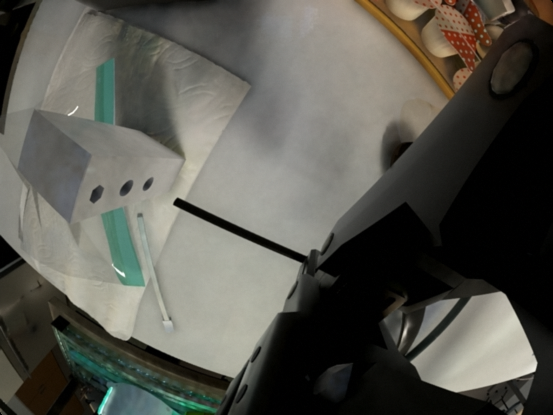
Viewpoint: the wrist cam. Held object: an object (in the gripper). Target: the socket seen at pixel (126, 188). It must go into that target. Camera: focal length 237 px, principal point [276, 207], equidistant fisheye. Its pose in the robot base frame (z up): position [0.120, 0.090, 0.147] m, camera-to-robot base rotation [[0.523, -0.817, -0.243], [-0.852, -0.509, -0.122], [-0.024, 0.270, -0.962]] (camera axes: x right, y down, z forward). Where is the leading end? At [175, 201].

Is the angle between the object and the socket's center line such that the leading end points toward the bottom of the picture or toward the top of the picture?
Down

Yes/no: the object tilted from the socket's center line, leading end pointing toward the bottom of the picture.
Yes

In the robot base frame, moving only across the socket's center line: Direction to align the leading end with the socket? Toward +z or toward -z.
+z

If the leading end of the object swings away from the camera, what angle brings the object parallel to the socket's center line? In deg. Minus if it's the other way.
1

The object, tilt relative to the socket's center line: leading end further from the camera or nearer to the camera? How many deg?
1 degree nearer

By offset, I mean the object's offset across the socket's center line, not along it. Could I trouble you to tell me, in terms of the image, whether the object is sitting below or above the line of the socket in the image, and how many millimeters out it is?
Above, 6.9 mm

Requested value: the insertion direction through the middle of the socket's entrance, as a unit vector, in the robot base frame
[0.00, 1.00, 0.00]

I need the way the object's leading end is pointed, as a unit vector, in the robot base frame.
[-0.09, 0.99, 0.06]
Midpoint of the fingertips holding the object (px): [326, 267]
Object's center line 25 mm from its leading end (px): [228, 226]
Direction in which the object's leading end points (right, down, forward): [-0.89, -0.42, -0.15]
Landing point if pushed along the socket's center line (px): [136, 175]
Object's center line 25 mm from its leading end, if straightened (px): [225, 232]
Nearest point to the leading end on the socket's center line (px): [165, 214]
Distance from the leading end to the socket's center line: 7.2 mm
